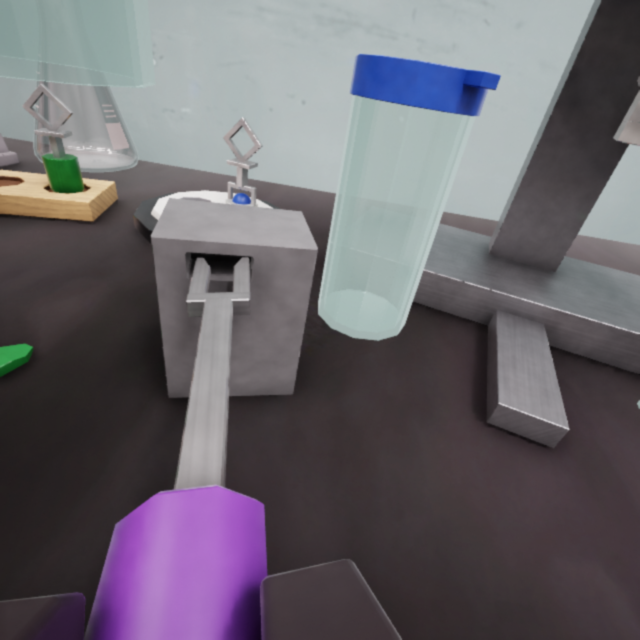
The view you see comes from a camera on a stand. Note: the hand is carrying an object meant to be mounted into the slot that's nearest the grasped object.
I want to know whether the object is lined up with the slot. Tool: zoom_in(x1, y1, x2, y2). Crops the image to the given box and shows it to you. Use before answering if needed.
zoom_in(140, 220, 310, 390)
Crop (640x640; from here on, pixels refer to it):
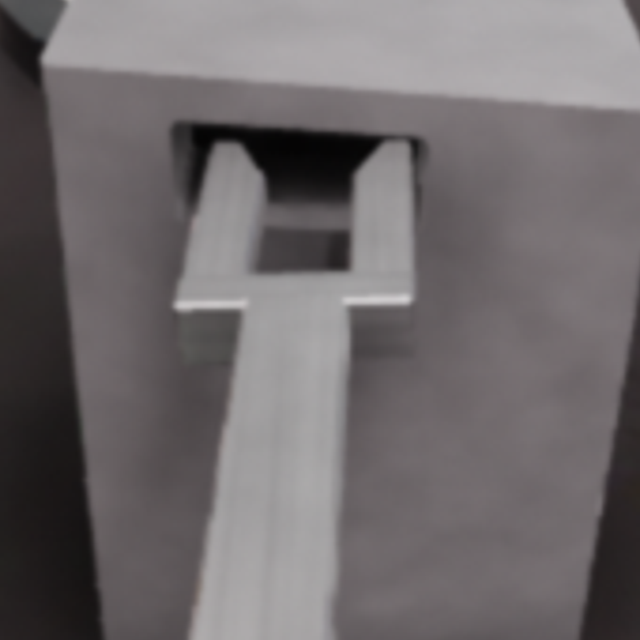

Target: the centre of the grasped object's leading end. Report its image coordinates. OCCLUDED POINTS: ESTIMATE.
(314, 165)

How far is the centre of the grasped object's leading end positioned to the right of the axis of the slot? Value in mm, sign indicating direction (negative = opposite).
0.8

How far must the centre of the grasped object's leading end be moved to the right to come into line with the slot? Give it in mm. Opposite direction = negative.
-0.8

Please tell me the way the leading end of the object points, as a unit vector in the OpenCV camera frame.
[-0.17, -0.58, 0.80]

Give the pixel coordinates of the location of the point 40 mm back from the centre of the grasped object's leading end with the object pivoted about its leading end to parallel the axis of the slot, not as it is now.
(291, 528)

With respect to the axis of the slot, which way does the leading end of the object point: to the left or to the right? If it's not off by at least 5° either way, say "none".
none

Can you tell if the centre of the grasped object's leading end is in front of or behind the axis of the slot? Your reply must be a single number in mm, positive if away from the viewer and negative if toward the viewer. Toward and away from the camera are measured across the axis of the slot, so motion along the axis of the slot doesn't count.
-1.7

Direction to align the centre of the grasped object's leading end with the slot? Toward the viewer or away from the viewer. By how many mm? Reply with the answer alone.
away, 1.7 mm

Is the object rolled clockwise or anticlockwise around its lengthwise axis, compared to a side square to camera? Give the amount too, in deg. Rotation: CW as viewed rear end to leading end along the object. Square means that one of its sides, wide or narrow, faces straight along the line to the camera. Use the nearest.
anticlockwise, 10°

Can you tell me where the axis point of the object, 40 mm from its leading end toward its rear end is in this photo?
(277, 531)

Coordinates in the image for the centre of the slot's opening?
(302, 180)

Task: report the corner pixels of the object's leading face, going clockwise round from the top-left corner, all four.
(211, 140), (410, 138), (412, 188), (218, 191)

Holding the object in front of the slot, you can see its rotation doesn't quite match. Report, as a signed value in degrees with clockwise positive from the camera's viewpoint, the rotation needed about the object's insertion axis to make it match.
+5 degrees

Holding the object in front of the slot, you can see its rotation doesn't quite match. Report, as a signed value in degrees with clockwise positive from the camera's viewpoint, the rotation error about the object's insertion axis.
-5 degrees

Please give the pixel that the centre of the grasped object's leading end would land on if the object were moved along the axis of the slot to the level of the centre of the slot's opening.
(314, 161)

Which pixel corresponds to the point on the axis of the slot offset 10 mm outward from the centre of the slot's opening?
(296, 247)
